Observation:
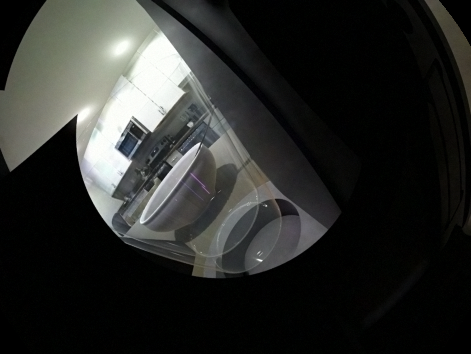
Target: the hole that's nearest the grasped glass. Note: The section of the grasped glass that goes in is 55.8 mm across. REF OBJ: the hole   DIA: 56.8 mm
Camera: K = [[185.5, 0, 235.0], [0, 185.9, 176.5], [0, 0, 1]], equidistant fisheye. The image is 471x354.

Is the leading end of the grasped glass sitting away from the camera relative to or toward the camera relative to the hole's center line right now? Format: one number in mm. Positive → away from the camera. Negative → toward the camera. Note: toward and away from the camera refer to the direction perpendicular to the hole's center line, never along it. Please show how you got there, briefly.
Leading end at (243, 232), hole at (256, 240)
Gap along the axis ≈ 7.1 mm
Pushed straight in, it lands at (251, 237)
Its miss has a component of 5.2 px away from the camera
Scale that way ≈ 1.08 px/mm
Offset = 5.2 / 1.08 = 4.8 mm
Final answer: 4.8

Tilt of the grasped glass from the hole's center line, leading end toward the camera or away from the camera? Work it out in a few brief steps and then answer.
If it were straight, the grasped glass would be seen about 55° from end-on
It's seen about 47° from end-on
Its rear end leans 55 - 47 = 8° toward the camera, so its leading end points away from the camera
Final answer: away

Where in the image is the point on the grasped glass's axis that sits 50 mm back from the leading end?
(174, 178)

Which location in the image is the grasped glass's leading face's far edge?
(222, 217)

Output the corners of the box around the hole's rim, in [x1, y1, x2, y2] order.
[221, 198, 300, 288]

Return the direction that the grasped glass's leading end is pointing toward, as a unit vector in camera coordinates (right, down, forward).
[0.62, 0.61, 0.50]

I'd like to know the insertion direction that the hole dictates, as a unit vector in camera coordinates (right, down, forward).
[0.69, 0.61, 0.38]

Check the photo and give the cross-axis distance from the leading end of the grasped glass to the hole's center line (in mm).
4.9 mm

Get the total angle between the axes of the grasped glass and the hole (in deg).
8°
